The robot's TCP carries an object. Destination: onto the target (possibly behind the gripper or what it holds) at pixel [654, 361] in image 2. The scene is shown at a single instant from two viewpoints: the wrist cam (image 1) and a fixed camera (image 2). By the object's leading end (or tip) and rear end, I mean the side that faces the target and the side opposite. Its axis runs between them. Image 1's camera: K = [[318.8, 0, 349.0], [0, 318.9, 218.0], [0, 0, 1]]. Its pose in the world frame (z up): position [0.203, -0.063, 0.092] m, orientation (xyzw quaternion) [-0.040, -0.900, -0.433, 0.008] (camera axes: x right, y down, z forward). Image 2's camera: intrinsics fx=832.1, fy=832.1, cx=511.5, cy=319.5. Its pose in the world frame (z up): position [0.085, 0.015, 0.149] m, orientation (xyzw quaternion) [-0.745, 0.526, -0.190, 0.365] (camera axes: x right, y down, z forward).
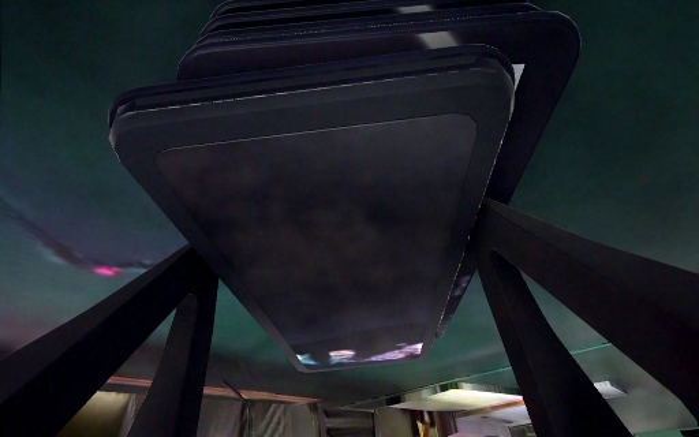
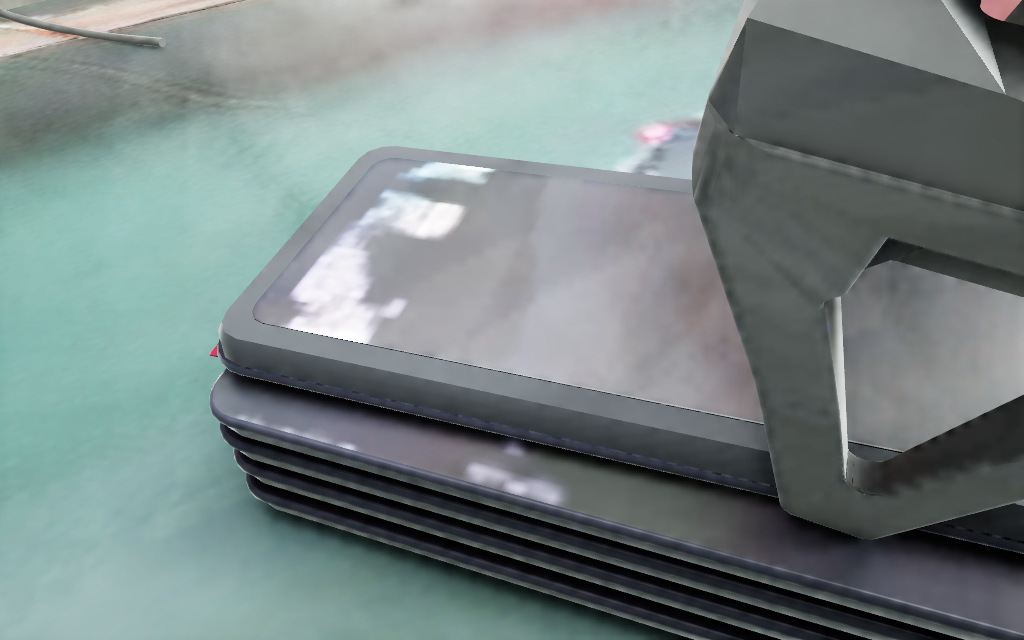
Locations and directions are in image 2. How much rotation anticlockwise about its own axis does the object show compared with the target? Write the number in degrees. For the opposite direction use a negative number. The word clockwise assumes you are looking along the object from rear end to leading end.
2

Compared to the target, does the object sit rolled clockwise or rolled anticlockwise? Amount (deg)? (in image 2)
Anticlockwise, 2 deg

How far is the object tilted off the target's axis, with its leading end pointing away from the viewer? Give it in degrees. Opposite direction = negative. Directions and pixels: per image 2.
1

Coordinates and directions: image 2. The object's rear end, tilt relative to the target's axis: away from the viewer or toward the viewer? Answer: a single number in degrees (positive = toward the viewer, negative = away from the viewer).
1

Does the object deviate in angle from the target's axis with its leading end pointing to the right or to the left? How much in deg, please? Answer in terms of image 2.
0 deg

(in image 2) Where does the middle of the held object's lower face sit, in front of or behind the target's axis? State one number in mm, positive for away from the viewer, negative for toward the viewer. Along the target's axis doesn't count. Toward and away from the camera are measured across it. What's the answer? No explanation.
11.2

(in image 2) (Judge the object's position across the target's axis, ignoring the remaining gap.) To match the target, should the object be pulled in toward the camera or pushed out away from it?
Pulled in

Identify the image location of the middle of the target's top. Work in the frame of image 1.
(376,275)

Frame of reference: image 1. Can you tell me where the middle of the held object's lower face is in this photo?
(348,287)

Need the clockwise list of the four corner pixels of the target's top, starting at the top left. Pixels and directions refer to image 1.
(149,50), (610,7), (442,340), (310,350)

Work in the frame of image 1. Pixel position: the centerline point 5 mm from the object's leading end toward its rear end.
(349,299)

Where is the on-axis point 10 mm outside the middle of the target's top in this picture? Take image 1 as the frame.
(379,300)

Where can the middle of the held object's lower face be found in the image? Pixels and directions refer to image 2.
(654,312)

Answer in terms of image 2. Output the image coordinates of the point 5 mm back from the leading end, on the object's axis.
(654,293)

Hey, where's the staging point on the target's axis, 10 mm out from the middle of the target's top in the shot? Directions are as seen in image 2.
(655,322)

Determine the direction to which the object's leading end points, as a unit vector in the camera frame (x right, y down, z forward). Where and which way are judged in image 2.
[0.10, 0.73, 0.68]

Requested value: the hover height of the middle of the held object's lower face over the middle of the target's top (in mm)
2.7 mm

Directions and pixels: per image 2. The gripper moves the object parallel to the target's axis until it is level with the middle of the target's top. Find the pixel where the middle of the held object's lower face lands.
(654,322)

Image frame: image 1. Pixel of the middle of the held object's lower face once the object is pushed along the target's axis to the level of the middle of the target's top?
(348,280)

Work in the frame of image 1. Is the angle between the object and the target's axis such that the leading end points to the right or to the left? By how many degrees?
Left, 1 deg
